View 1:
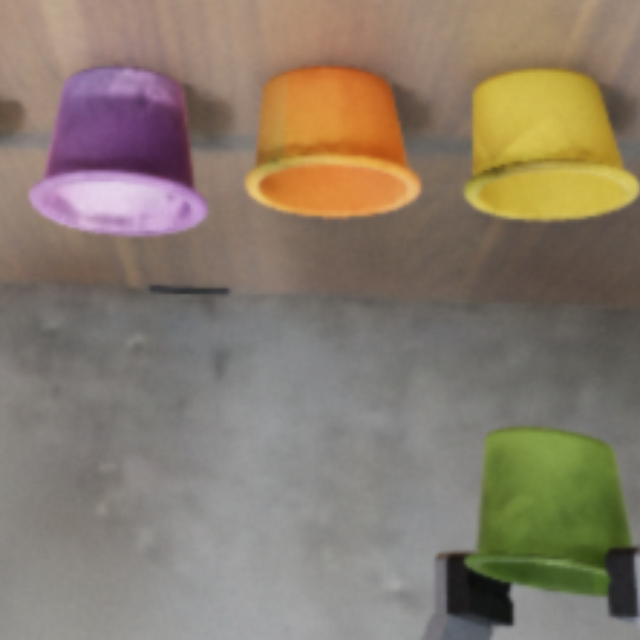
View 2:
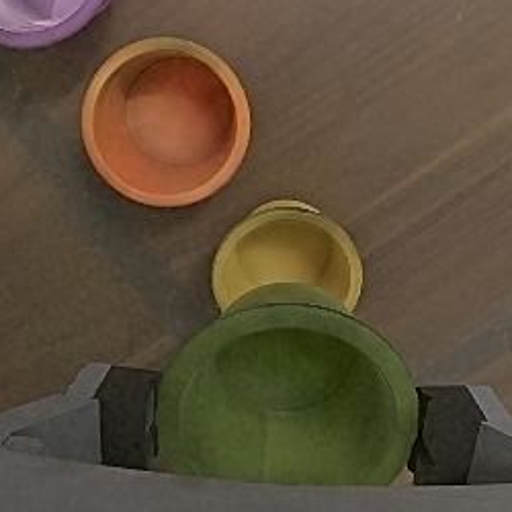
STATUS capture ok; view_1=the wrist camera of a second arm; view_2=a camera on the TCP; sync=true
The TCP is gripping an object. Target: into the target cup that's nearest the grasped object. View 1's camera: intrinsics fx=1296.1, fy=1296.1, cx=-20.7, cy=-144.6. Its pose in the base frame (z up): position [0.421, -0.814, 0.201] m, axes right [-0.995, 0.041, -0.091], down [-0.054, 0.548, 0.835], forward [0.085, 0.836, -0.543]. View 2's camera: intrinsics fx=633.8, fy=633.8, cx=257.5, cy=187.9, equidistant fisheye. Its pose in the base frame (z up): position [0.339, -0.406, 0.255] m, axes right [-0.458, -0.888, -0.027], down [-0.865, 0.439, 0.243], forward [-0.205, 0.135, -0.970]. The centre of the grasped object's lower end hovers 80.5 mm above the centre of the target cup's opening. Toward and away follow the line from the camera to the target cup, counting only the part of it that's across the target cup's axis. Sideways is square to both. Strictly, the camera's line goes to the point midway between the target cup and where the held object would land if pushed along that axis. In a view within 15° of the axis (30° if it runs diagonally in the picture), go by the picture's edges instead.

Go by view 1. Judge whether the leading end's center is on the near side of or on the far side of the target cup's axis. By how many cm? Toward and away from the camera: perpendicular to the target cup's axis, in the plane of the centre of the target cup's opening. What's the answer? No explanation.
0.97 cm to the near side
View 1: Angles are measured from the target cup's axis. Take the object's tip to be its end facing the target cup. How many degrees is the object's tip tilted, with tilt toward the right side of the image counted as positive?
4°
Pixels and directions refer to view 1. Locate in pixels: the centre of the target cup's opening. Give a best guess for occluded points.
[550, 195]
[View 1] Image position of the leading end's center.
[548, 442]
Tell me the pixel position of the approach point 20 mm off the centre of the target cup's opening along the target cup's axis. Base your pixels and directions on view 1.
[559, 253]
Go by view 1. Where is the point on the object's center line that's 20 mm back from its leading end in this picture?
[552, 513]
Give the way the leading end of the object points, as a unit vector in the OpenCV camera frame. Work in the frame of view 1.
[0.18, -0.81, 0.56]
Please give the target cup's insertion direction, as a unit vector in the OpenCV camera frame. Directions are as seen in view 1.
[0.09, -0.83, 0.54]
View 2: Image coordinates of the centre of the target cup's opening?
[287, 281]
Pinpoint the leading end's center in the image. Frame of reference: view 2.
[287, 351]
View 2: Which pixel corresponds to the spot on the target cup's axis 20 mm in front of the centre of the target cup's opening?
[287, 303]
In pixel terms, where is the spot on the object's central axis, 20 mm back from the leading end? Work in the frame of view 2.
[287, 388]
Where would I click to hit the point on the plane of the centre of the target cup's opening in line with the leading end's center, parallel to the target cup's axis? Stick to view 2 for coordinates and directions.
[283, 243]
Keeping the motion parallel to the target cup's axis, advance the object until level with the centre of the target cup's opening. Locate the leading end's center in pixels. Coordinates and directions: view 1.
[514, 187]
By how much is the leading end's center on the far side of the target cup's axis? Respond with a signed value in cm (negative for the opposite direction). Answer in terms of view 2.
-1.48
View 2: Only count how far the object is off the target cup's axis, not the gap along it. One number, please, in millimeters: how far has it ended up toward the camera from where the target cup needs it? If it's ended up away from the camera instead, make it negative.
+14.8 mm
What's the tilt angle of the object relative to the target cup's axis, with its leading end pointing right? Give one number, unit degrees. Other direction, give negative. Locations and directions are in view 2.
1
